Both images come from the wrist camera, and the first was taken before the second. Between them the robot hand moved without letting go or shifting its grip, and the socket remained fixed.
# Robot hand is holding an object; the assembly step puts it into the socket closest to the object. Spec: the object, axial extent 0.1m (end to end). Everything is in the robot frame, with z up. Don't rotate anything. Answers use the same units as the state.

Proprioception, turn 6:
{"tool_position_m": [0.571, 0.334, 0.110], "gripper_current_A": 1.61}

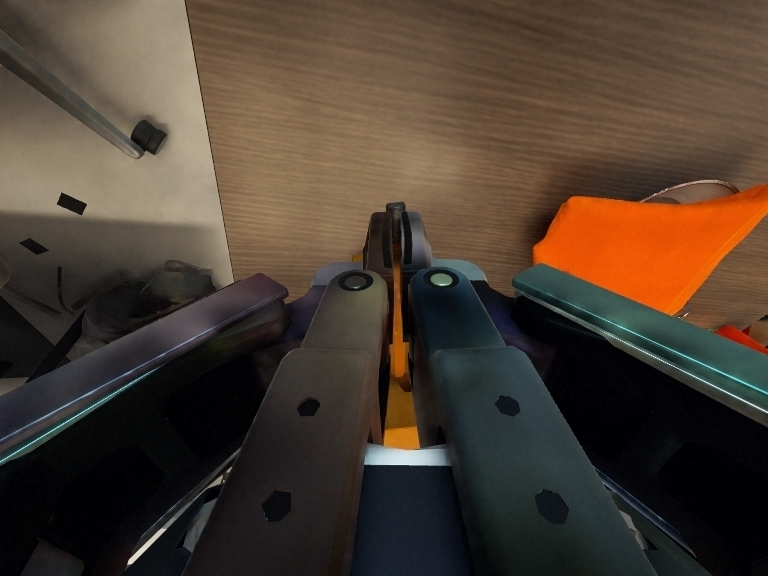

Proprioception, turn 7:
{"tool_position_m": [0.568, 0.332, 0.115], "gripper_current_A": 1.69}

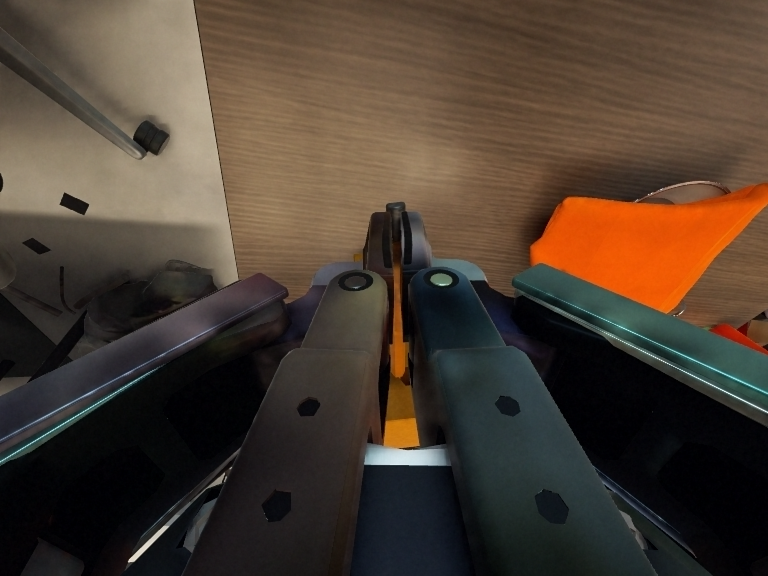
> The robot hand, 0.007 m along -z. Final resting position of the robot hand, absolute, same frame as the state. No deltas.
[0.568, 0.332, 0.108]

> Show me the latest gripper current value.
1.69 A

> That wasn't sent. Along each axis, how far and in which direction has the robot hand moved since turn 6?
[-0.003, -0.002, 0.005]
